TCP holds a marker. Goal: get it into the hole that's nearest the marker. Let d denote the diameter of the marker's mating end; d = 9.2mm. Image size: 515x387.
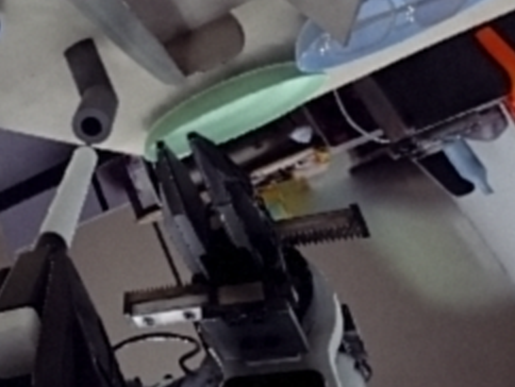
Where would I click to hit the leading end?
(87, 151)
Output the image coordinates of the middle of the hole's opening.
(91, 126)
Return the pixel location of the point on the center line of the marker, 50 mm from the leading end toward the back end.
(65, 209)
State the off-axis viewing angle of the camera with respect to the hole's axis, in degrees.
26 degrees
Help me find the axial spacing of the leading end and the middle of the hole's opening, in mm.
23.4 mm
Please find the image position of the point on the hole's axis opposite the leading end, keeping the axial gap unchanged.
(82, 149)
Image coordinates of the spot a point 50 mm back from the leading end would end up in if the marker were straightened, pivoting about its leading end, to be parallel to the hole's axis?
(62, 222)
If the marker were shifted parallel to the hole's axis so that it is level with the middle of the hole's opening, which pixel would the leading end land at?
(95, 128)
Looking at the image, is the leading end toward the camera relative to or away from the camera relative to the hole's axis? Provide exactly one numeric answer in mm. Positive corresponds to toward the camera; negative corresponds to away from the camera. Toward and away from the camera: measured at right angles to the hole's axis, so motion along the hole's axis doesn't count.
-0.3
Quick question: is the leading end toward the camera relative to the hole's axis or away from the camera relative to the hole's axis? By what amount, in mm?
Away, 0.3 mm
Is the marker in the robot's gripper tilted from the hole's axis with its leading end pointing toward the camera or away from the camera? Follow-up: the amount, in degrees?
Away, 6 degrees
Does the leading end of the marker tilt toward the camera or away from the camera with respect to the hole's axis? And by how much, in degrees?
Away, 6 degrees
